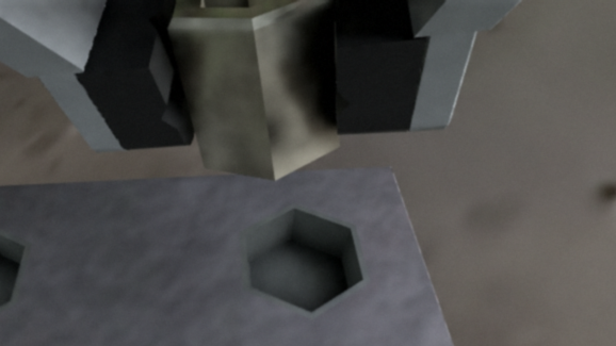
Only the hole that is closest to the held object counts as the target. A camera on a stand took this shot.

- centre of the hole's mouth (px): (302, 256)
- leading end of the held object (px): (268, 137)
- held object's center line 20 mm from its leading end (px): (249, 7)
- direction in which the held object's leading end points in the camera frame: [0.15, 0.73, 0.67]
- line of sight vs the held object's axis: 59°
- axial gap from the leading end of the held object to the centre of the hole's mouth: 36.5 mm
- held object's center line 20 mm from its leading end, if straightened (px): (272, 18)
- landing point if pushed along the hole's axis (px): (263, 259)
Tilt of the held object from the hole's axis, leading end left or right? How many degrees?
right, 10°
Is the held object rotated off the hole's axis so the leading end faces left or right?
right
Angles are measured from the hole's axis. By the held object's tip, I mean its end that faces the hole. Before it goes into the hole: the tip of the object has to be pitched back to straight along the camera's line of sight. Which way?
Away from the lens
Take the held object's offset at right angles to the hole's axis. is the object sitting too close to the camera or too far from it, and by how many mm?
too close to the camera, 2.1 mm
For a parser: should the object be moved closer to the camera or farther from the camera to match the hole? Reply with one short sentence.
It should be moved farther from the camera.
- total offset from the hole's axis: 8.9 mm
